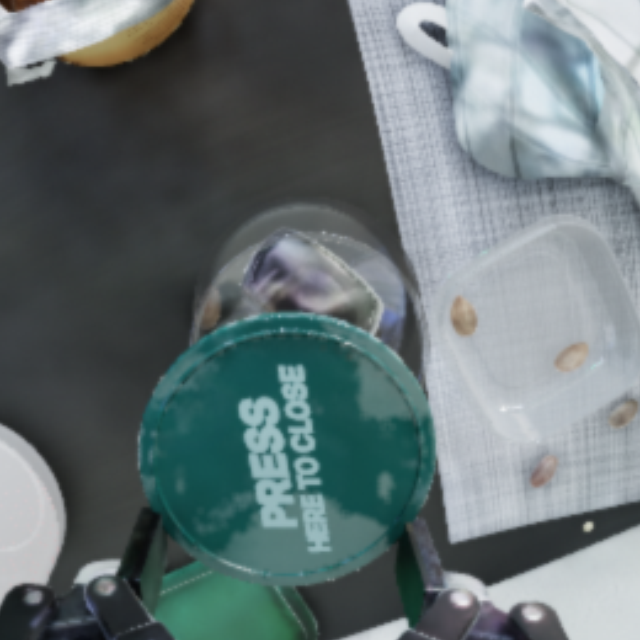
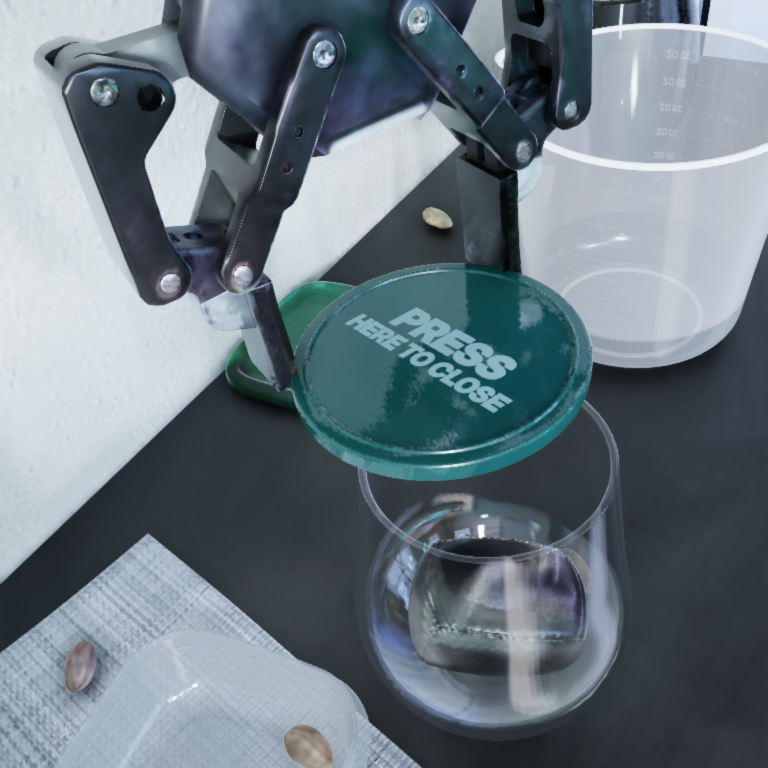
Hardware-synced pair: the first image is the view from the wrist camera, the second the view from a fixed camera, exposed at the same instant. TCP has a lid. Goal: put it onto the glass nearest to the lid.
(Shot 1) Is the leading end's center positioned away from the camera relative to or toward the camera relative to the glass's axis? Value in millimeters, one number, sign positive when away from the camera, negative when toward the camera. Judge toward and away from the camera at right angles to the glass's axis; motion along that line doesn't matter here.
29
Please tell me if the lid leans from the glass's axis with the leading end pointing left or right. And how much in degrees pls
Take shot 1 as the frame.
1 degree left
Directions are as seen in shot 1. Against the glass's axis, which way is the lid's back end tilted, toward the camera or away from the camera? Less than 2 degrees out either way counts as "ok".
ok
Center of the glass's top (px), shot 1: (310, 353)
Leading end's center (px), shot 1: (287, 457)
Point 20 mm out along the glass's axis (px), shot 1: (312, 372)
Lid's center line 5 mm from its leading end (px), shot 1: (287, 464)
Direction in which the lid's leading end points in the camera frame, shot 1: [-0.01, -0.44, 0.90]
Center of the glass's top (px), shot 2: (486, 454)
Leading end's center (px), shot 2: (439, 366)
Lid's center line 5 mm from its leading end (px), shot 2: (438, 353)
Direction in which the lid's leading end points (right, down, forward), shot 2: [0.12, 0.73, 0.67]
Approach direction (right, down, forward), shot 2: [0.11, 0.73, 0.68]
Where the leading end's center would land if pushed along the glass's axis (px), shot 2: (441, 387)
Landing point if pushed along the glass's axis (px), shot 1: (287, 445)
